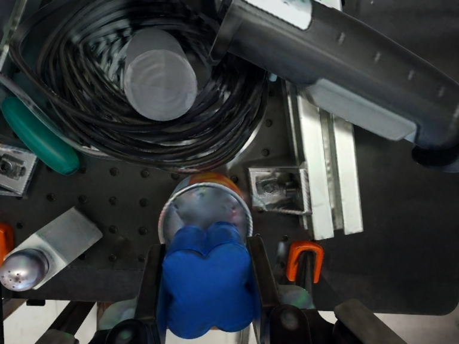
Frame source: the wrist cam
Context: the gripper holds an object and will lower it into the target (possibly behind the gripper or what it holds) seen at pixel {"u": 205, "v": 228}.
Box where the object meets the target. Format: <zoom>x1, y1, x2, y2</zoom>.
<zoom>80, 120, 290, 330</zoom>
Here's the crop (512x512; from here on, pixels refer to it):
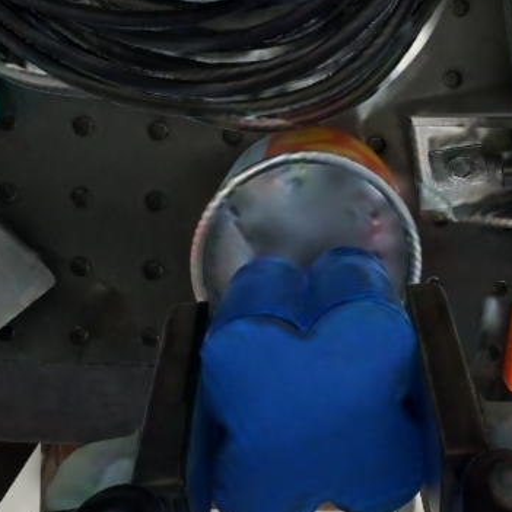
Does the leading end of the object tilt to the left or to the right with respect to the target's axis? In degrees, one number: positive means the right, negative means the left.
0
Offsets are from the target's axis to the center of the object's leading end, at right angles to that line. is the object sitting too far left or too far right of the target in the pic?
too far right
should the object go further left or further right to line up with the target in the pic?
further left
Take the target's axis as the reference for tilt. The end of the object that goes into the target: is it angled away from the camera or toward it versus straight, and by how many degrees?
Away from the camera, 6°
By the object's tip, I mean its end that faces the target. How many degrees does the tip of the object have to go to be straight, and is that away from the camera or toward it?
6°, toward the camera
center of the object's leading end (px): (312, 333)
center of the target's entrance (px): (307, 264)
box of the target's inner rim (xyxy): [203, 164, 408, 361]
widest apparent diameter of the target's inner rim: 206 px
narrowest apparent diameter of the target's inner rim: 195 px
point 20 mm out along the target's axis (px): (306, 292)
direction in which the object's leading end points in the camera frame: [-0.08, -0.05, 1.00]
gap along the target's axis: 41.3 mm
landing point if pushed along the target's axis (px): (312, 267)
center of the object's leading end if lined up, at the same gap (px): (306, 330)
